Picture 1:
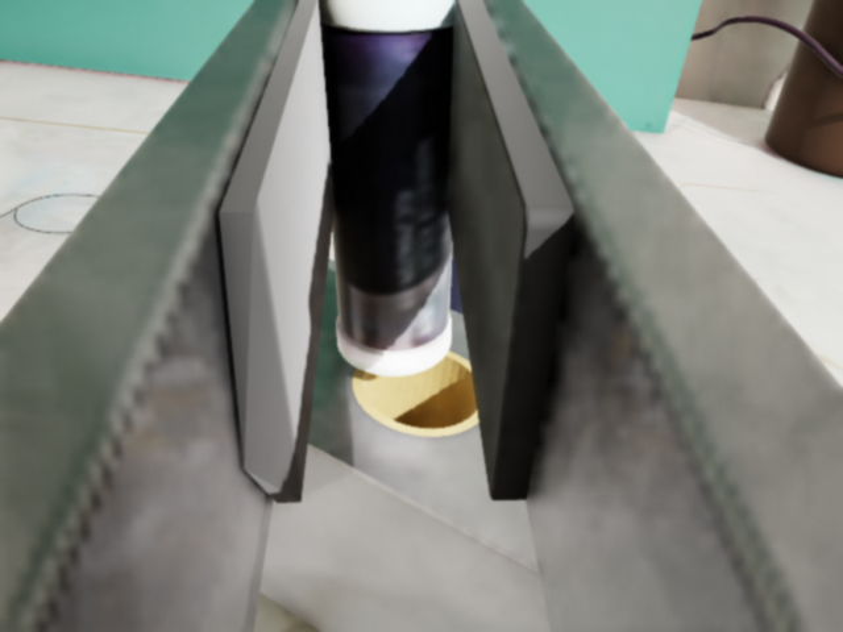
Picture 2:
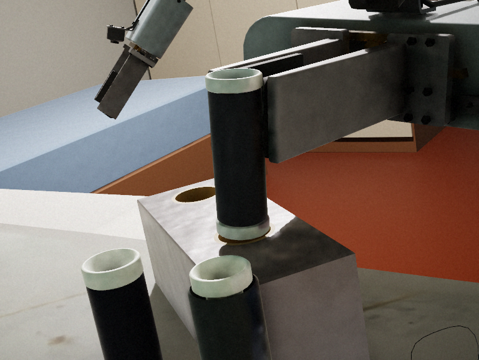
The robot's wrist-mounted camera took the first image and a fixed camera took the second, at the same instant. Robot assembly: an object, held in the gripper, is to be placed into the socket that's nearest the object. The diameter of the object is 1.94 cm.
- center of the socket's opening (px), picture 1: [422, 386]
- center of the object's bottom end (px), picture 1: [394, 340]
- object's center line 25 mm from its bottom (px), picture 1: [392, 210]
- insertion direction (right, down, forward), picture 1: [-0.13, 0.82, 0.56]
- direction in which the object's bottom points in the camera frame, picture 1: [-0.01, 0.80, 0.59]
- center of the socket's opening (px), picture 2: [244, 232]
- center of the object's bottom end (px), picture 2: [243, 229]
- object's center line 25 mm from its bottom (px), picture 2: [239, 164]
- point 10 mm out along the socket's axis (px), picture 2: [239, 207]
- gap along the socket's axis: 4.4 mm
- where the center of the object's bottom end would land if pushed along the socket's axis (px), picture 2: [245, 240]
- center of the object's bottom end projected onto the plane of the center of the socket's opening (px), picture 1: [391, 360]
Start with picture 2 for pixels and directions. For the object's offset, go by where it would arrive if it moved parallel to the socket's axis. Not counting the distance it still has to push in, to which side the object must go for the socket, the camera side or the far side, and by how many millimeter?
To the far side, 8.2 mm.
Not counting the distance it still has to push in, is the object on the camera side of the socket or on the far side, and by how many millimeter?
On the camera side, 8.2 mm.
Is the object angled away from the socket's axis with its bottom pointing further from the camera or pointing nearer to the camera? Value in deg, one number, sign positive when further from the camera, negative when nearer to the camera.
3.2
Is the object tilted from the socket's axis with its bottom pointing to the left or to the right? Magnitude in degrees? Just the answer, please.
left, 6.3 deg
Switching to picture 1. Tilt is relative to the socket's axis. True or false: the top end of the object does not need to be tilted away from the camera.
False
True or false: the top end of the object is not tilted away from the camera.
True
